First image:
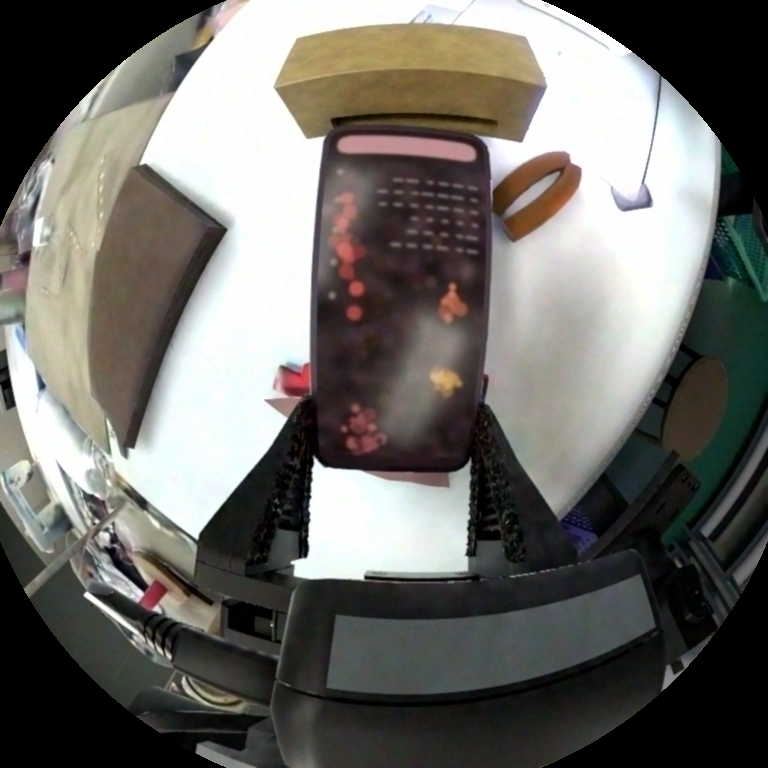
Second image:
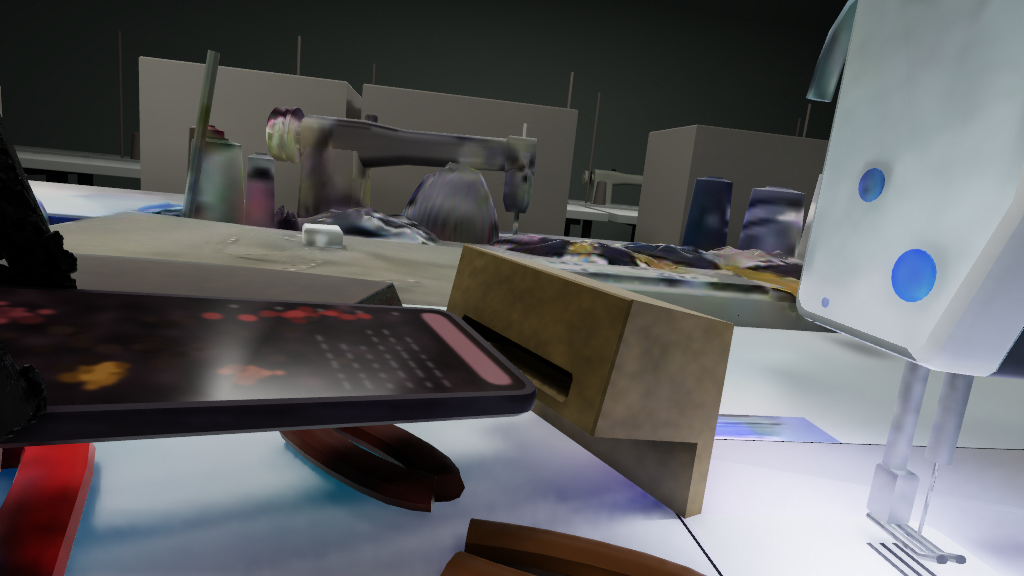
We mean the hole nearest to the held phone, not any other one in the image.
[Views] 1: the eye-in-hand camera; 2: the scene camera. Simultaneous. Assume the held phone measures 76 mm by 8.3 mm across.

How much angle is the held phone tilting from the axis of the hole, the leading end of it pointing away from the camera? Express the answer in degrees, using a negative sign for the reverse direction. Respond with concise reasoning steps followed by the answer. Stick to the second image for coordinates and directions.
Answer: If it were straight, the held phone would be seen about 57° from end-on
It's seen about 59° from end-on
Its rear end leans 59 - 57 = 2° farther from the camera, so its leading end points closer to the camera
Final answer: -2

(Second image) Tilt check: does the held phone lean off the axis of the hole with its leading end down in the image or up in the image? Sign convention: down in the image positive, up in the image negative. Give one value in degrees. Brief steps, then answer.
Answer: Leading end at (491, 355)
50 mm back along its center line: (358, 354)
If it were straight, that would be at (361, 336)
The difference has a component of 18.0 px down in the image
At about 3.13 px/mm, that's 18.0 / 3.13 = 5.8 mm
Its rear end leans asin(5.8 / 50) = 7° that way, so its leading end points up in the image
Final answer: -7

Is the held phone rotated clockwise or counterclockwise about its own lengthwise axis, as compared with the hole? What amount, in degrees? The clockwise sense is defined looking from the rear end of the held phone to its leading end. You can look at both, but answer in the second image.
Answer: clockwise, 7 degrees

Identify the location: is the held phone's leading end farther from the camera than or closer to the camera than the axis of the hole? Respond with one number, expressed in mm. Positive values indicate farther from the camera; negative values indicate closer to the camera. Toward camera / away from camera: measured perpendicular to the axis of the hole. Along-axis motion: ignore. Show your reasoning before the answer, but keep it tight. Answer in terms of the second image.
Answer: The second image: leading end at (491, 355), hole at (506, 352)
The first image: leading end at (407, 128), hole at (413, 119)
Let g be the gap along the axis, d the offset away from the second image's camera, and s the offset downward in the second image
s ≈ 1.7 mm
In the second image it looks 5.4 mm out along the axis: 0.83 g + 0.56 d = 5.4
In the first image it looks -2.6 mm across the axis (right is positive): -0.96 d + 0.29 s = -2.6
Solving: g = 4.3 mm, d = 3.2 mm
Final answer: 3.2
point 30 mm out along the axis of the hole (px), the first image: (412, 165)
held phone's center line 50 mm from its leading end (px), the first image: (404, 220)
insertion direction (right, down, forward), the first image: [0.06, -0.99, -0.13]
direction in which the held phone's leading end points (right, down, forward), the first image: [0.04, -0.97, -0.25]
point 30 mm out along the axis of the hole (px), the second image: (434, 341)
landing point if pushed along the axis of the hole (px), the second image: (501, 356)
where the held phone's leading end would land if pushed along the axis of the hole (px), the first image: (407, 122)

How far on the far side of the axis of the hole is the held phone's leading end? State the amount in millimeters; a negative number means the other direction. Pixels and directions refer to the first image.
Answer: 2.6

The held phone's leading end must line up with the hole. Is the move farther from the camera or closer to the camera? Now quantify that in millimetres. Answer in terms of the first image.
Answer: closer, 2.6 mm
